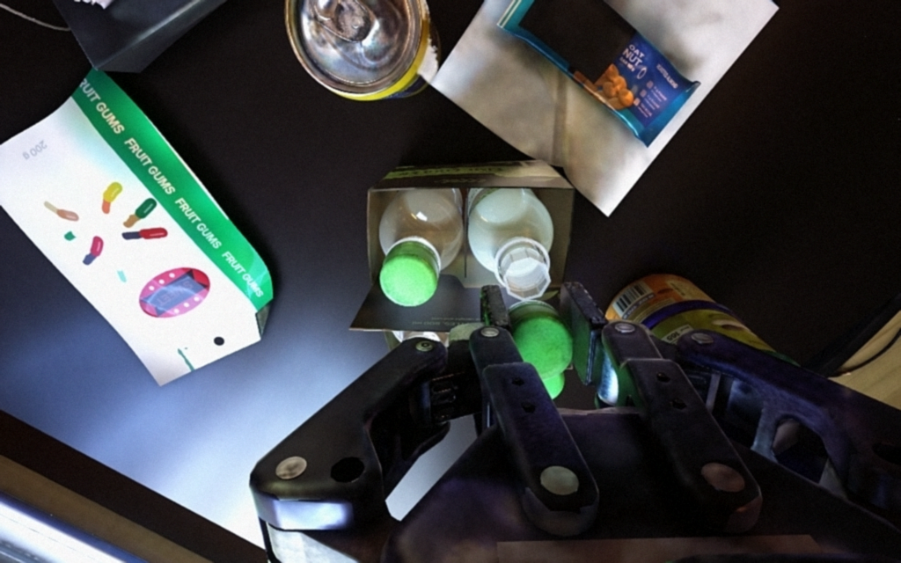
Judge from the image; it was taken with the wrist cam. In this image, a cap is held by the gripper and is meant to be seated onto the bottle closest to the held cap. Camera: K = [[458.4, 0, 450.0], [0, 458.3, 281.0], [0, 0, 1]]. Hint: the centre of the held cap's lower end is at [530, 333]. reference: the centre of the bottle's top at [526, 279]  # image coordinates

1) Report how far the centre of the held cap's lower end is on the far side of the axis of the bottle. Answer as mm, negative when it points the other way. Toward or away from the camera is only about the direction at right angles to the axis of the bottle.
8

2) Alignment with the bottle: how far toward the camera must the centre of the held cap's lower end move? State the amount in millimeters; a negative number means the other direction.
8

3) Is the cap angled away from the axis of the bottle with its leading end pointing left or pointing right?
left

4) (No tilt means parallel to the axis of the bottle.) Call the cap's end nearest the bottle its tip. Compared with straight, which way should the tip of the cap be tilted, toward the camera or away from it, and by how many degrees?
Toward the camera, 11.2°

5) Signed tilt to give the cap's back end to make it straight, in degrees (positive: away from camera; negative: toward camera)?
+11.2°

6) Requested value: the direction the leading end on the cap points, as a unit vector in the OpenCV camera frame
[0.00, -0.18, 0.98]

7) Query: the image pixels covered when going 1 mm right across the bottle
2.3

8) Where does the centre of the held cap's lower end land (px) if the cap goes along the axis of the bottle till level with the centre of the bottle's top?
[519, 298]
